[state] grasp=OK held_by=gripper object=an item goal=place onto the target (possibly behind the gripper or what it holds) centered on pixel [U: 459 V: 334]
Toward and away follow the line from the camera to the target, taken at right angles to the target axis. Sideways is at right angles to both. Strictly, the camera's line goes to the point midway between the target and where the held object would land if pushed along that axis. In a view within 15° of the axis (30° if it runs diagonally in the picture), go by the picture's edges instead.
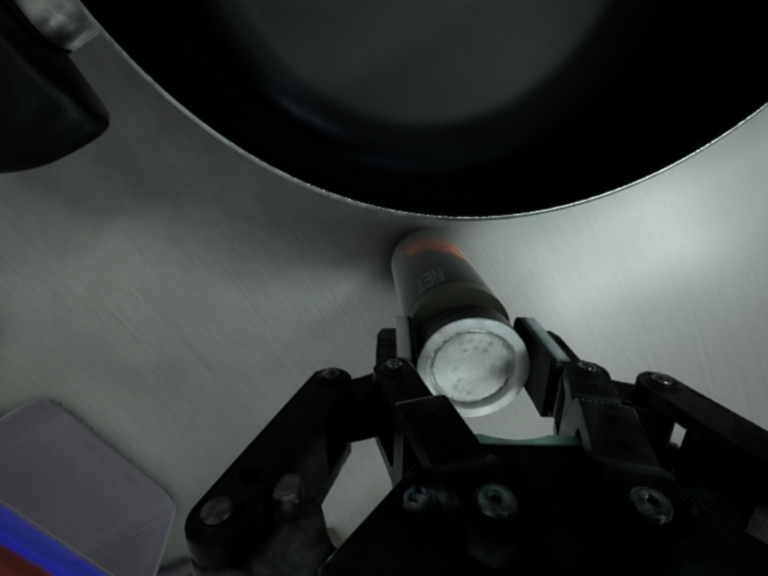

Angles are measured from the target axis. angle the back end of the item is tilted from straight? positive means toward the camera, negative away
+2°
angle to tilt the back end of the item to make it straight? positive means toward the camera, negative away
-2°
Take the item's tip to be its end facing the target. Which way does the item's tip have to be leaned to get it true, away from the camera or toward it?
Toward
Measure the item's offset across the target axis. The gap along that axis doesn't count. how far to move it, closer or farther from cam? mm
closer, 5.3 mm
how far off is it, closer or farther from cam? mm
farther, 5.3 mm
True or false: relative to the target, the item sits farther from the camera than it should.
True
